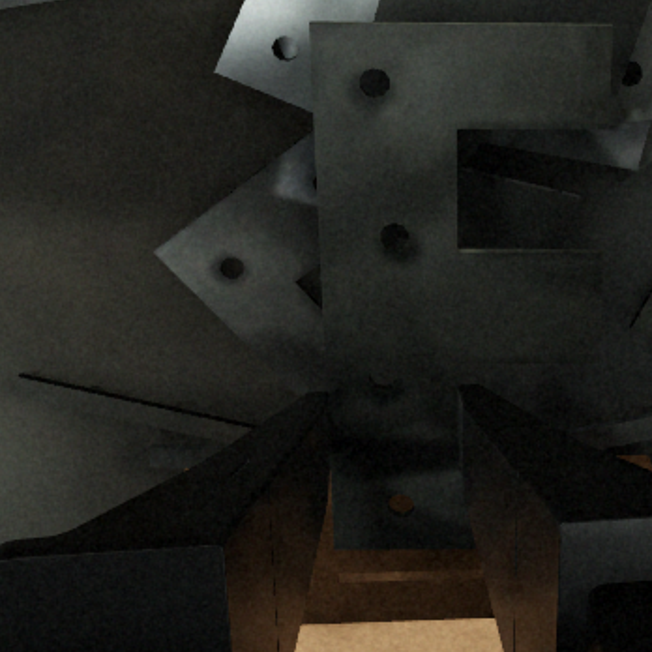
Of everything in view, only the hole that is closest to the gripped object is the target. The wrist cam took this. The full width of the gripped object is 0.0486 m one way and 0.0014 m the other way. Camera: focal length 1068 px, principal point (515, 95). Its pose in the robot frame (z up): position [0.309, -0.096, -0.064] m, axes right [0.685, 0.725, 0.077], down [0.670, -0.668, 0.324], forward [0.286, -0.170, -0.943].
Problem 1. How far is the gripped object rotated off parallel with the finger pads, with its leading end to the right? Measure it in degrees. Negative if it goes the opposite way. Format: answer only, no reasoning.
0
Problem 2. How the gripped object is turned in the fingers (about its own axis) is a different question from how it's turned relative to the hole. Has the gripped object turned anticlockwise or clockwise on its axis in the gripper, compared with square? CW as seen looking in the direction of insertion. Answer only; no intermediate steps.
Clockwise
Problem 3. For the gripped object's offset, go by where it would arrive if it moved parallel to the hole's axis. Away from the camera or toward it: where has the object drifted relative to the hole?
Toward it
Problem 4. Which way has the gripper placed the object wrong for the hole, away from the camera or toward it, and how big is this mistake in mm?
Toward the camera, 5.5 mm.
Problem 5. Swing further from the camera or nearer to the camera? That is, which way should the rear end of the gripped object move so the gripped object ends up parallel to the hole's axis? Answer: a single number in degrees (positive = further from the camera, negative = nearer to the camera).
-1
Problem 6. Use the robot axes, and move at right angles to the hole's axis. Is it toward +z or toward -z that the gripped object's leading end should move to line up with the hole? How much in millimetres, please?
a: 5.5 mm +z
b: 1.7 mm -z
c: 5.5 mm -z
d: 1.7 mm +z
c
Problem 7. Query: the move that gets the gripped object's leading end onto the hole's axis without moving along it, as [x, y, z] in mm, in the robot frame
[0.4, 0.4, -5.5]
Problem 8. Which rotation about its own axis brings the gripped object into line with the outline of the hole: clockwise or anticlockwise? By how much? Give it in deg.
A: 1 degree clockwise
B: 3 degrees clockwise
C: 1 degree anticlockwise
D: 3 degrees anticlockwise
D
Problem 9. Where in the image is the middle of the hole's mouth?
(464, 574)
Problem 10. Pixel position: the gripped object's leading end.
(463, 547)
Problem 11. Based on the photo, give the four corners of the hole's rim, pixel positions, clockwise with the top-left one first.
(338, 573), (587, 565), (589, 574), (337, 582)
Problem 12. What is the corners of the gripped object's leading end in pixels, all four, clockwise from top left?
(335, 544), (590, 544), (591, 549), (334, 549)
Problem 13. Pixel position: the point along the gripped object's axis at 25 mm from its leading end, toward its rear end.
(462, 434)
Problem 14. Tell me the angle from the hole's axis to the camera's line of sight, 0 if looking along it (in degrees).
47 degrees
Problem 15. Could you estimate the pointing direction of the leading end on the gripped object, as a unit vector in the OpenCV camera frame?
[-0.01, 0.95, 0.30]
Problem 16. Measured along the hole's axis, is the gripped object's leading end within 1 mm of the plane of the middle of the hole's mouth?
No
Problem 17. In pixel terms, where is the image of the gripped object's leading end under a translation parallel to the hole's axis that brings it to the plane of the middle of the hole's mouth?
(462, 595)
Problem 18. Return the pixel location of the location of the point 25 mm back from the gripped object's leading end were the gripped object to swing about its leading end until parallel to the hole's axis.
(464, 436)
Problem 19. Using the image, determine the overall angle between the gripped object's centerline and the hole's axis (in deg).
2 degrees
